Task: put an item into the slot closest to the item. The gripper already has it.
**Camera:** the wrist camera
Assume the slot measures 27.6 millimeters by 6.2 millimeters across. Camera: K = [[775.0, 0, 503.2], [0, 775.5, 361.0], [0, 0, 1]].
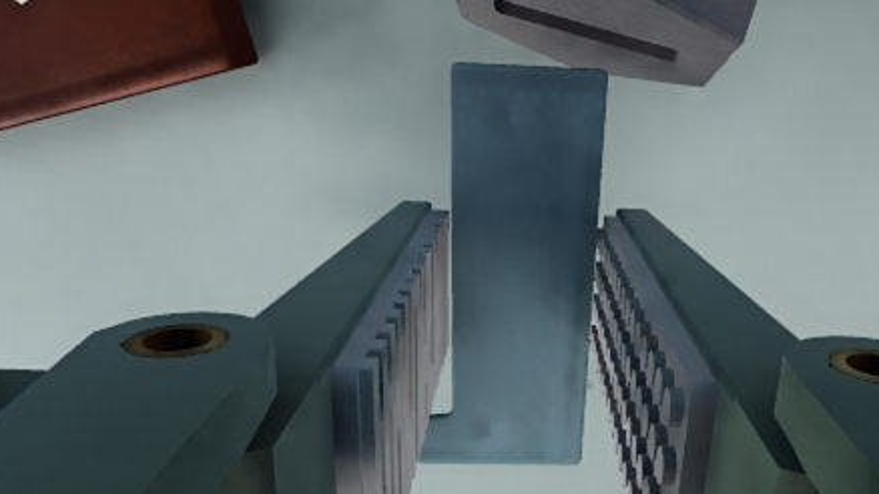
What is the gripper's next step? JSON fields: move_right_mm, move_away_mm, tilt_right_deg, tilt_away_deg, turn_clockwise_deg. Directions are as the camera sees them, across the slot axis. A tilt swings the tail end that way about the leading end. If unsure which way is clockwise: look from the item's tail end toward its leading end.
{"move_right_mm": 6.4, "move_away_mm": 0.5, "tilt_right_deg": -12, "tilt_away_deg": -13, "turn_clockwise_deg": -9}

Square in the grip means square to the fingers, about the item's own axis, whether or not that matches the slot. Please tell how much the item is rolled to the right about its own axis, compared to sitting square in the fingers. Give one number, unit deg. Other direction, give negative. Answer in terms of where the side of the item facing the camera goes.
5

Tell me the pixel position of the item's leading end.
(530, 63)

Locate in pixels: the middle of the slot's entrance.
(585, 31)

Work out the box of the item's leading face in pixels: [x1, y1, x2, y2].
[451, 58, 609, 69]

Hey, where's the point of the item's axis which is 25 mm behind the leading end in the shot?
(517, 235)

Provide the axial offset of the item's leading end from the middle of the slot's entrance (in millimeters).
6.6

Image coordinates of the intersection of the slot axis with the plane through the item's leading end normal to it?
(572, 77)

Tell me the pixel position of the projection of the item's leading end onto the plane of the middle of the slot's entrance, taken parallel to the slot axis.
(543, 17)

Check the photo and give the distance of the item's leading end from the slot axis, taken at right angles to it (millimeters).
6.4
